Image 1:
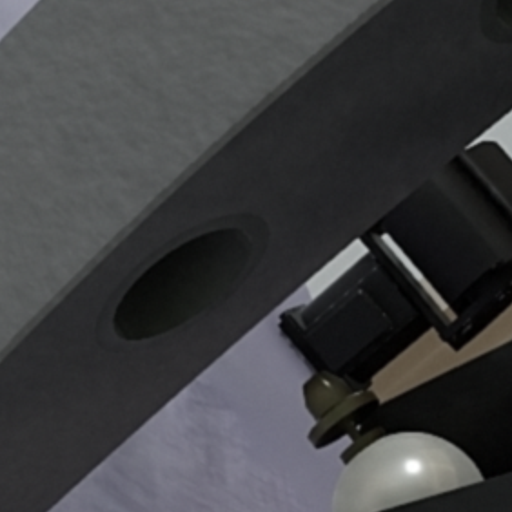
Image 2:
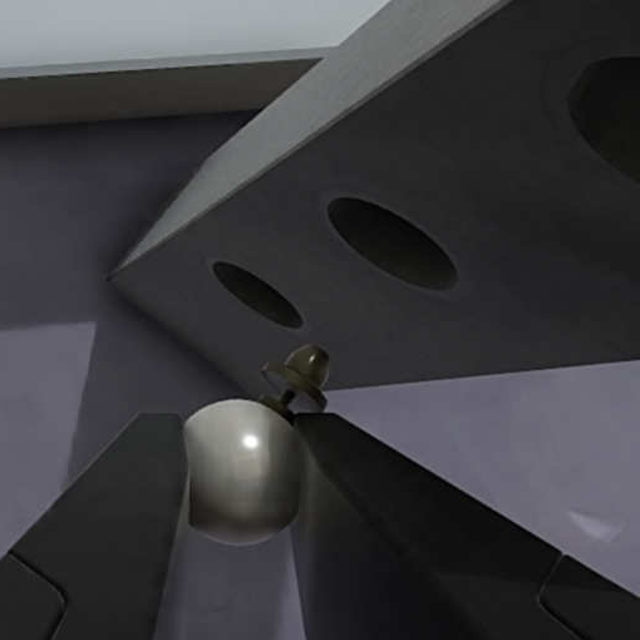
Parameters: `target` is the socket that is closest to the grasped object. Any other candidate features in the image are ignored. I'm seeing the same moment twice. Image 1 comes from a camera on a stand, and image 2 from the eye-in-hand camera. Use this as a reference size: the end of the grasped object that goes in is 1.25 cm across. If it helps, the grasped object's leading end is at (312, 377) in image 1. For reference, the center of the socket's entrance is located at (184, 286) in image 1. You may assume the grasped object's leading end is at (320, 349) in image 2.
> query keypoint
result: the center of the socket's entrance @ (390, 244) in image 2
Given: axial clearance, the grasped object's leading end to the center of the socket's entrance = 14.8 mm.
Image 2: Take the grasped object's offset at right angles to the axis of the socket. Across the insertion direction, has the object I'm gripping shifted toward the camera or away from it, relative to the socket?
It has shifted toward the camera.
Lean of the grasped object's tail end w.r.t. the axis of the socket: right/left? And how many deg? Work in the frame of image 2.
left, 1°
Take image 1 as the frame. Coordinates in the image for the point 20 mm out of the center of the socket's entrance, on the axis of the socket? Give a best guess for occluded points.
(312, 459)
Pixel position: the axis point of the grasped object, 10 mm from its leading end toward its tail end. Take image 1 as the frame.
(382, 472)
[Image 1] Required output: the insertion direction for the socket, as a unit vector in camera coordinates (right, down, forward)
[-0.57, -0.80, 0.18]
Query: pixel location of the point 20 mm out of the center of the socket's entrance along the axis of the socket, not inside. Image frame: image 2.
(285, 403)
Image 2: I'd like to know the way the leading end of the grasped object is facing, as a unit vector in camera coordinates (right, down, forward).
[0.59, -0.76, 0.28]
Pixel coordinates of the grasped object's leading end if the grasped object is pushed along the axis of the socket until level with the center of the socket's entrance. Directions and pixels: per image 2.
(400, 229)
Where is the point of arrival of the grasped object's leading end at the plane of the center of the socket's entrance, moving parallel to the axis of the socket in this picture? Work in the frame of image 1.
(214, 250)
